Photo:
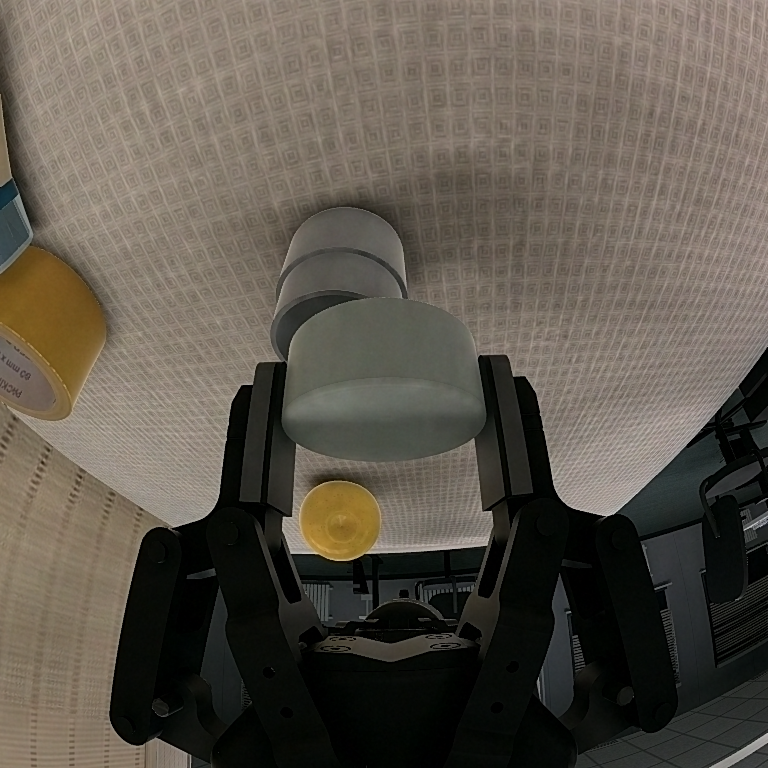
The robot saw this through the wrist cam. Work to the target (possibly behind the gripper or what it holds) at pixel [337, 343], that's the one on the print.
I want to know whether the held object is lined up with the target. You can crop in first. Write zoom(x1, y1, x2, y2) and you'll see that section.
zoom(220, 130, 640, 550)
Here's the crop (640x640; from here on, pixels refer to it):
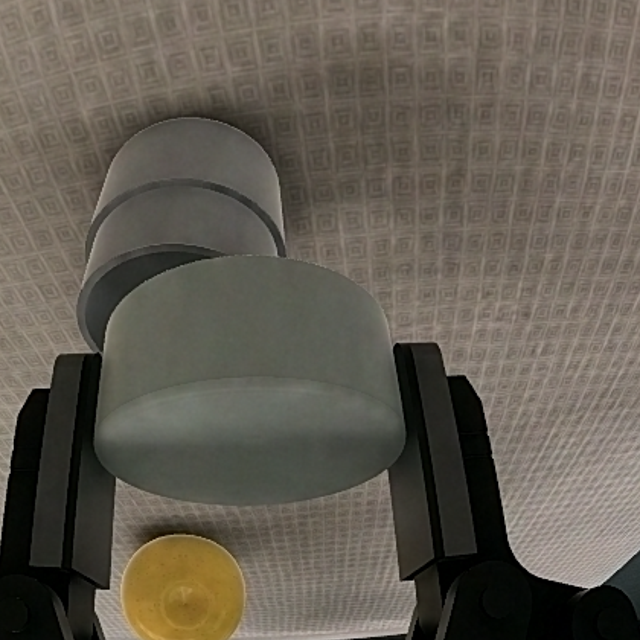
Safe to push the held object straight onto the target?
Not yet. Swing the held object's rear end 9° nearer to the camera, pivoting on its leading end. Move the held object 13.9 mm to the left and 12.1 mm further from the camera. Then push it straight on.
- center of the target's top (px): (178, 325)
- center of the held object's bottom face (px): (247, 348)
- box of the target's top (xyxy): [75, 245, 280, 388]
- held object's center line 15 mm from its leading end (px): (249, 422)
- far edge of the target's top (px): (179, 389)
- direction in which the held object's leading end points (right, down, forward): [-0.02, -0.88, 0.48]
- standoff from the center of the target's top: 16.5 mm
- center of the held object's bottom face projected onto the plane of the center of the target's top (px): (246, 287)
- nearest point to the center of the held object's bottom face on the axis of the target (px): (172, 386)
